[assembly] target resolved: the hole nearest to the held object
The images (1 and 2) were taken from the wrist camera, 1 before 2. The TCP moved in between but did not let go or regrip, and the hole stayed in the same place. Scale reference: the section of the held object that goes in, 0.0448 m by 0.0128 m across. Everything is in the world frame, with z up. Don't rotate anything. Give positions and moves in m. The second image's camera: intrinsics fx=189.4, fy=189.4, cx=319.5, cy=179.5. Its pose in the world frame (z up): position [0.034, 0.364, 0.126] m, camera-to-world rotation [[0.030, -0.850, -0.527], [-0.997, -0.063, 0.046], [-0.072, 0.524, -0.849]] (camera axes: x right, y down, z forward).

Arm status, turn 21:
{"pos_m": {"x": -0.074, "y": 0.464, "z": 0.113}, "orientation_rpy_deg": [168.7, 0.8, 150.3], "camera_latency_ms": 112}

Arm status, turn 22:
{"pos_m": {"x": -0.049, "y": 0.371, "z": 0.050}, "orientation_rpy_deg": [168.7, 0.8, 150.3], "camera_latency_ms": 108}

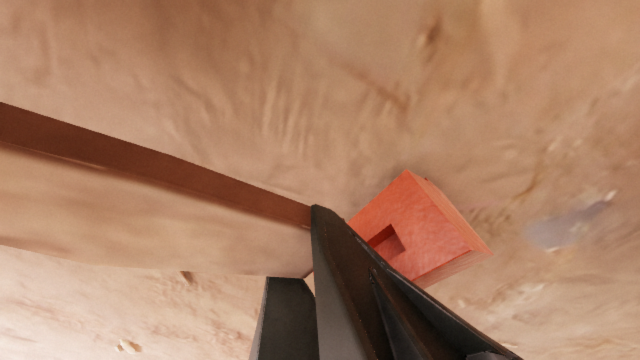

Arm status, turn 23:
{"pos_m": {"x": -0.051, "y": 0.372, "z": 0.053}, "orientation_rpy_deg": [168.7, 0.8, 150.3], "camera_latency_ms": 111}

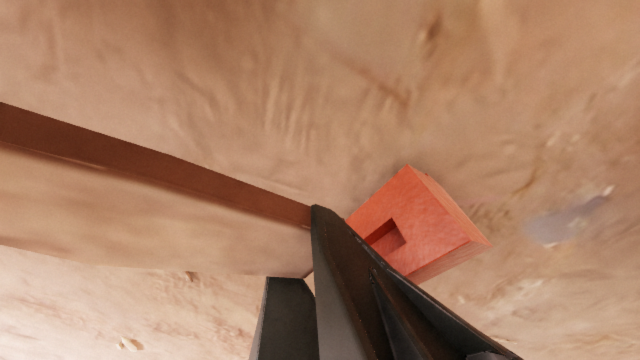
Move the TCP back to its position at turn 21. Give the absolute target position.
{"x": -0.074, "y": 0.464, "z": 0.113}
